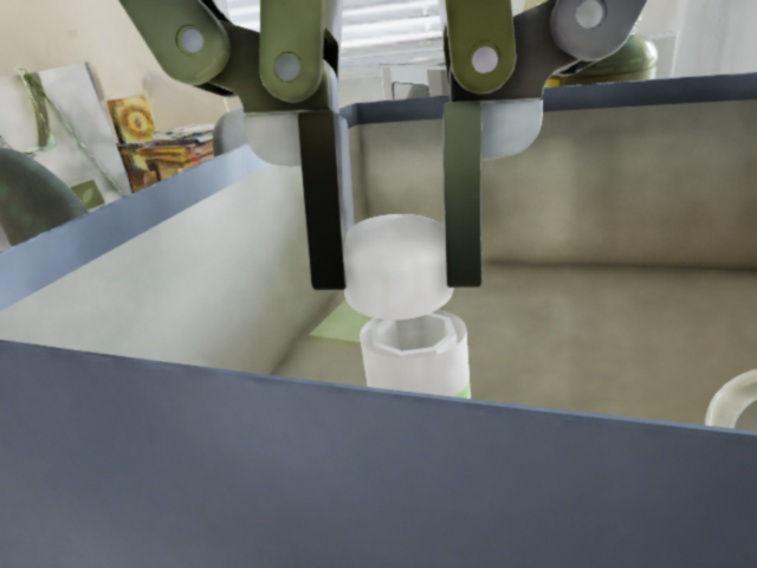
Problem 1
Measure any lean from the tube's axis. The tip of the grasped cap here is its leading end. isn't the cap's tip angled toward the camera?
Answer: no
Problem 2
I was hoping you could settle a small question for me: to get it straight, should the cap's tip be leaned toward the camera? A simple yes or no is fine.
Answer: Yes
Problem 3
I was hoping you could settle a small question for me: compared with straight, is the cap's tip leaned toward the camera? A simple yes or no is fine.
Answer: No
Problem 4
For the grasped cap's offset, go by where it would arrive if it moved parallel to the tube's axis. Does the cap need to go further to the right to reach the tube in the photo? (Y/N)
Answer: Y
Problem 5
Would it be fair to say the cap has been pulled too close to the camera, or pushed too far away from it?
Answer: pushed
